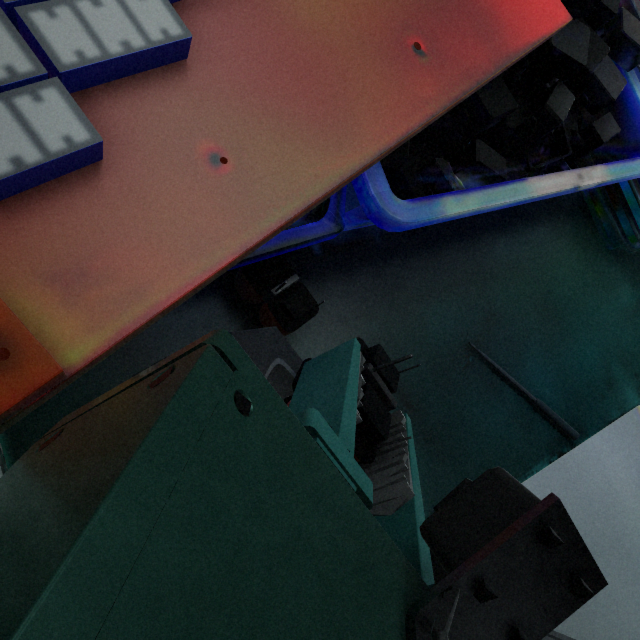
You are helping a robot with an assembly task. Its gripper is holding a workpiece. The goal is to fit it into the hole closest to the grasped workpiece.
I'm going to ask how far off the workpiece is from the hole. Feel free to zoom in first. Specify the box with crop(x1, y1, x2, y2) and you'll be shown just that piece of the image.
crop(190, 260, 520, 590)
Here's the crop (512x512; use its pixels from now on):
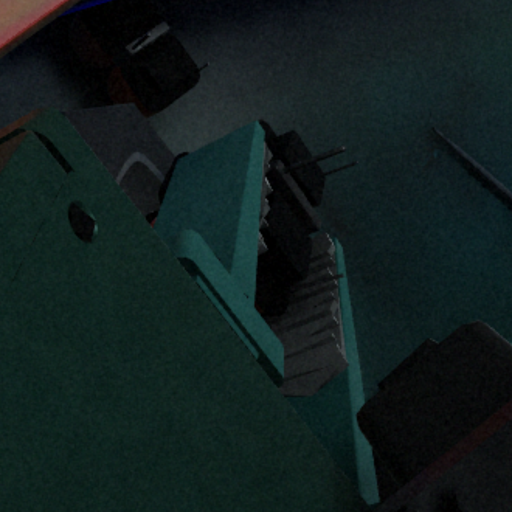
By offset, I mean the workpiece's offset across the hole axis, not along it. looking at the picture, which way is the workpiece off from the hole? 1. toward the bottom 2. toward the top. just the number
1
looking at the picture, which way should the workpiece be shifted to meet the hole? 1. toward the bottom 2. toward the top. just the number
2
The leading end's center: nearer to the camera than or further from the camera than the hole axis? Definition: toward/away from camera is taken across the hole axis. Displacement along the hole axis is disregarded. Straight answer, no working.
further
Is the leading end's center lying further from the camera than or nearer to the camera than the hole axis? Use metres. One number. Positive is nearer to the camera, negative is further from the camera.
-0.003
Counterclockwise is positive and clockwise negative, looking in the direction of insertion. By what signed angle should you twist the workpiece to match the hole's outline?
+1.6°
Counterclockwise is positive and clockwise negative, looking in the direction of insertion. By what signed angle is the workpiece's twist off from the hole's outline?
-1.6°
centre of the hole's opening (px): (140, 249)
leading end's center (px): (182, 240)
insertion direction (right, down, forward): [-0.80, 0.39, 0.46]
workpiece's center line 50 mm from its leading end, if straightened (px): (341, 181)
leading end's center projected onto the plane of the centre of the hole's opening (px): (147, 252)
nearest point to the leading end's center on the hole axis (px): (174, 236)
